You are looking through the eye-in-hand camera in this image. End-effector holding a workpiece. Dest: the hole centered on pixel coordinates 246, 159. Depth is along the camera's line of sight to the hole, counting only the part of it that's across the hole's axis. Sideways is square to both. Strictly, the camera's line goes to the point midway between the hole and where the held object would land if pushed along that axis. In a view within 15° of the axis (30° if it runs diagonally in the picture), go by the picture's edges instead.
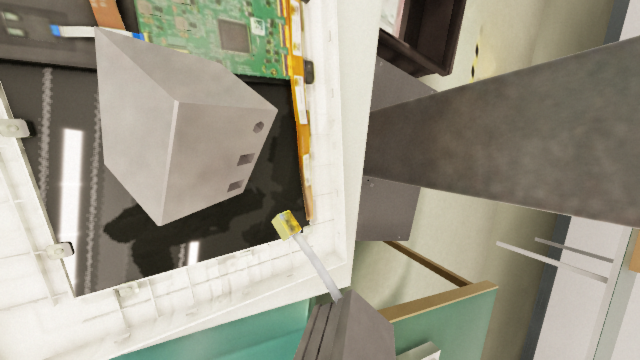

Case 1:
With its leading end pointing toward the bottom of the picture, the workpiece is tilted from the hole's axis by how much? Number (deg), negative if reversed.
-14
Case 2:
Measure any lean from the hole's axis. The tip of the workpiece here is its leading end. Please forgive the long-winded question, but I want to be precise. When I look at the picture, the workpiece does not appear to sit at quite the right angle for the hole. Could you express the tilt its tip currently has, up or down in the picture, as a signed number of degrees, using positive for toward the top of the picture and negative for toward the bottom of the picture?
+14°
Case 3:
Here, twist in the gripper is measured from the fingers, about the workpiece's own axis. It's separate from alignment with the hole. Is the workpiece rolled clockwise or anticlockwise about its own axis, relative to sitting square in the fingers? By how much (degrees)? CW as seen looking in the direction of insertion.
clockwise, 1°
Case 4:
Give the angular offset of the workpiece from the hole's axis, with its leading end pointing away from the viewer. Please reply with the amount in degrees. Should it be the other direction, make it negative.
1
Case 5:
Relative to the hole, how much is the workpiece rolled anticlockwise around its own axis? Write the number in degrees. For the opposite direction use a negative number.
-1
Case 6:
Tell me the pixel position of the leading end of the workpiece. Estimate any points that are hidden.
(280, 215)
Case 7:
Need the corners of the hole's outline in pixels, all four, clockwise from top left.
(240, 155), (255, 152), (251, 162), (236, 166)
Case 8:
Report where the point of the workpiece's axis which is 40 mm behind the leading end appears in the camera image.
(329, 293)
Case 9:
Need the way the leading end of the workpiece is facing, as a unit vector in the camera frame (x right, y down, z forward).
[-0.57, -0.78, 0.25]
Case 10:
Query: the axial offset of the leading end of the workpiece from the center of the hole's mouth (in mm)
32 mm
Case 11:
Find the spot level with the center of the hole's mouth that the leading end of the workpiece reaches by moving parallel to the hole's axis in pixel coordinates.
(235, 172)
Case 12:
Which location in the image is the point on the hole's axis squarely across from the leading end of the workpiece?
(292, 201)
